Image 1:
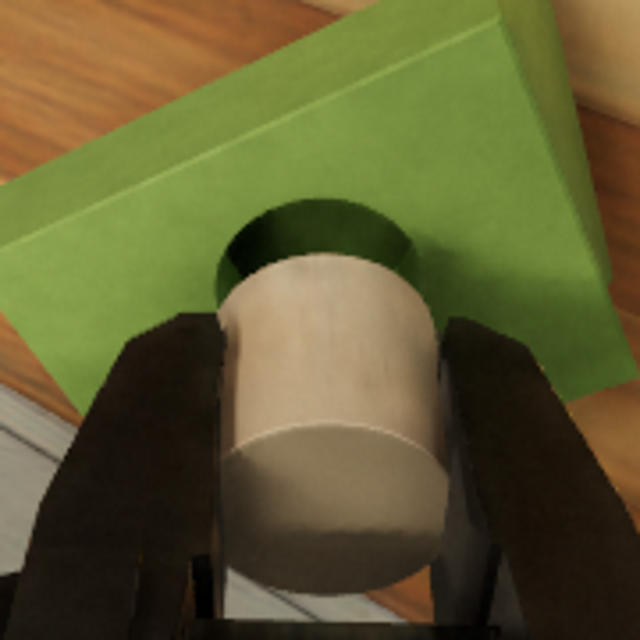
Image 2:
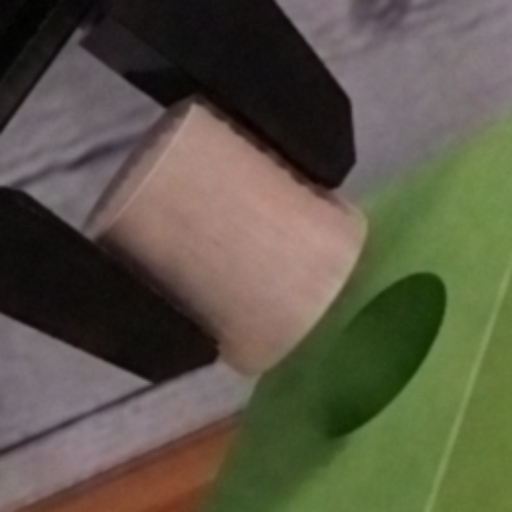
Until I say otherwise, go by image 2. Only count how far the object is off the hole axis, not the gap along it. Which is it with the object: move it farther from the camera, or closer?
Move it farther from the camera, 2.2 mm.
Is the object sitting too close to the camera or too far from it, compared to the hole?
Too close
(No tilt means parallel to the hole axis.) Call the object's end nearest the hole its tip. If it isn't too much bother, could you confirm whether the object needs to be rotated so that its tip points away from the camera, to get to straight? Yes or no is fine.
Yes
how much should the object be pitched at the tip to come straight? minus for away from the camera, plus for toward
-4°
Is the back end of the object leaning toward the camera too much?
No
